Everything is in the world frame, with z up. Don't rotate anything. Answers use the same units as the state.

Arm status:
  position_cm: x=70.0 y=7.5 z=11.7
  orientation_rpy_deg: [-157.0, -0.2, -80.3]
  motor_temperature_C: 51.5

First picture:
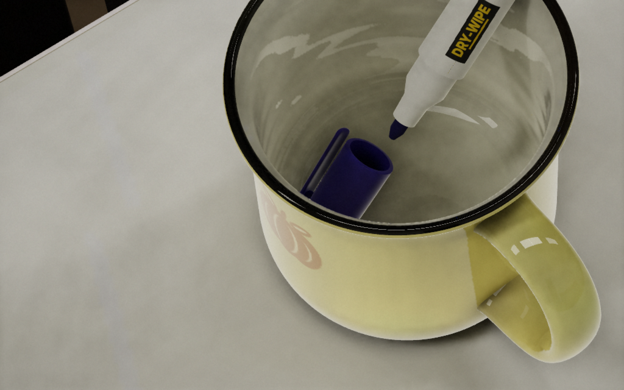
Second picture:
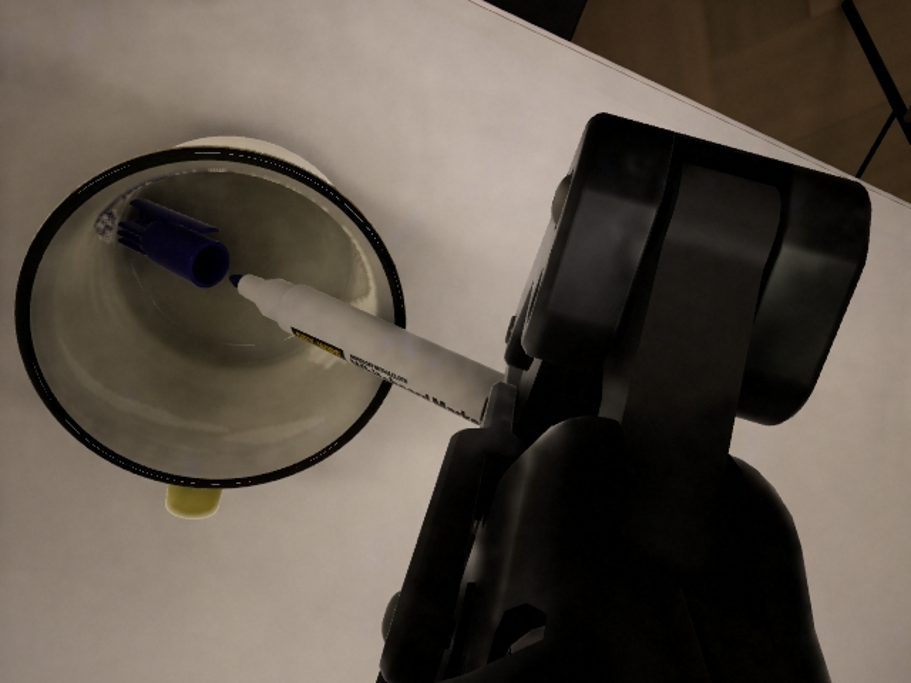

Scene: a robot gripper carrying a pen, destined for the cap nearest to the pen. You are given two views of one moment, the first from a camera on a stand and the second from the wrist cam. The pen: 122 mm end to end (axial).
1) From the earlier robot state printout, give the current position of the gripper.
x=70.0 y=7.5 z=11.7
